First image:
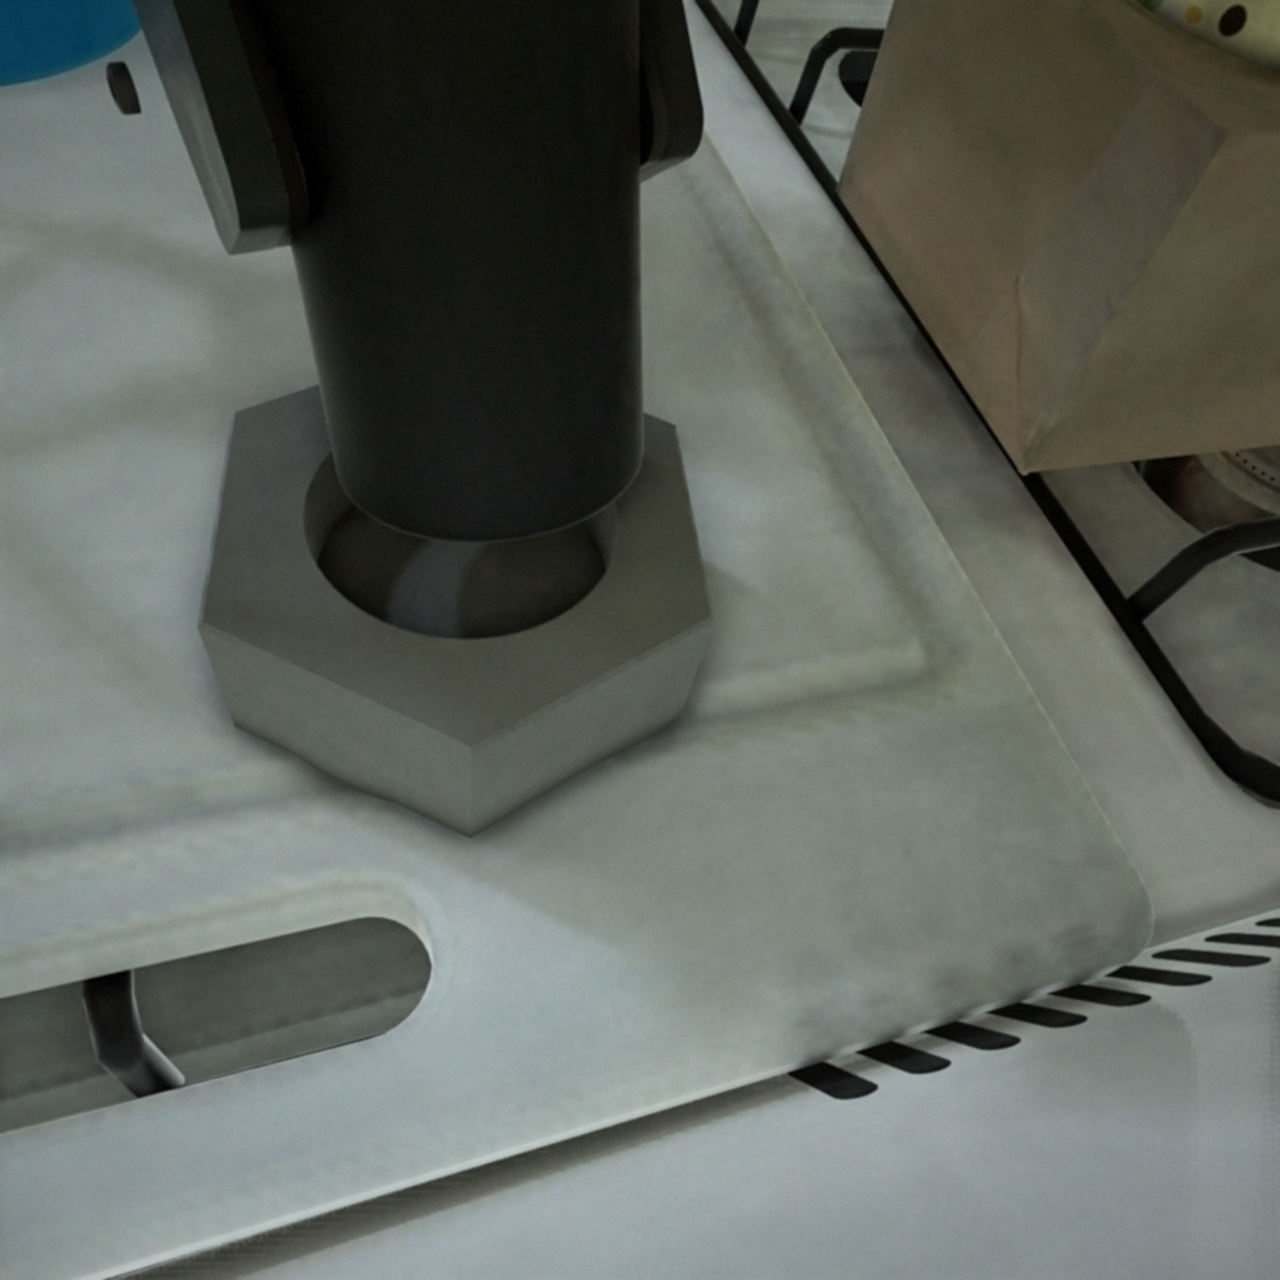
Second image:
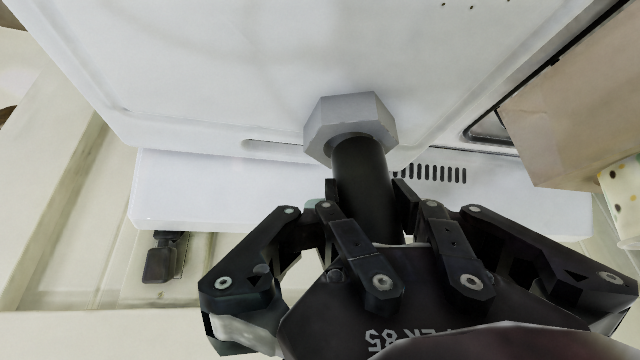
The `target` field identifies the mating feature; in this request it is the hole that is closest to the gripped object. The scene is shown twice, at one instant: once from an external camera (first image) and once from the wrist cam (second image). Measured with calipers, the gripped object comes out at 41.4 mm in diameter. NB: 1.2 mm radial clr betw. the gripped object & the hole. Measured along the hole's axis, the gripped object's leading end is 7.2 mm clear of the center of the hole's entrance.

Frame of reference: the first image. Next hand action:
Swing the gripped object's back end 7 deg right and 14 deg towards the camera, pivoting on its leading end. Shift the gripped object 3.7 mm left and 2.8 mm towards the camera. Then slide it straight in.
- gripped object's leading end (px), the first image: [493, 461]
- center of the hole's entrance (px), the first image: [465, 511]
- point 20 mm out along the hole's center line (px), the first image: [465, 402]
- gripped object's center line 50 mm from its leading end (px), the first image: [445, 42]
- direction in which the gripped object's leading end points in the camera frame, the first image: [0.00, 0.75, 0.66]
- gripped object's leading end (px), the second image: [356, 155]
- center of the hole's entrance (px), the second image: [350, 148]
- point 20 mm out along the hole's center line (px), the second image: [352, 170]
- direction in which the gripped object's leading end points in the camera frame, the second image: [-0.01, -0.75, 0.66]
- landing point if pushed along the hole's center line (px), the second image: [356, 147]
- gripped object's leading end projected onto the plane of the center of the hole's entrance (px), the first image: [492, 497]
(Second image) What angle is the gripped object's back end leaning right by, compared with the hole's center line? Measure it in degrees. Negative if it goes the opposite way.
2
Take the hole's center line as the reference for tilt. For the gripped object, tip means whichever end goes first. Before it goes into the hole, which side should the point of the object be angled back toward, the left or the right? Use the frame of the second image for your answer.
It should be angled back toward the right.
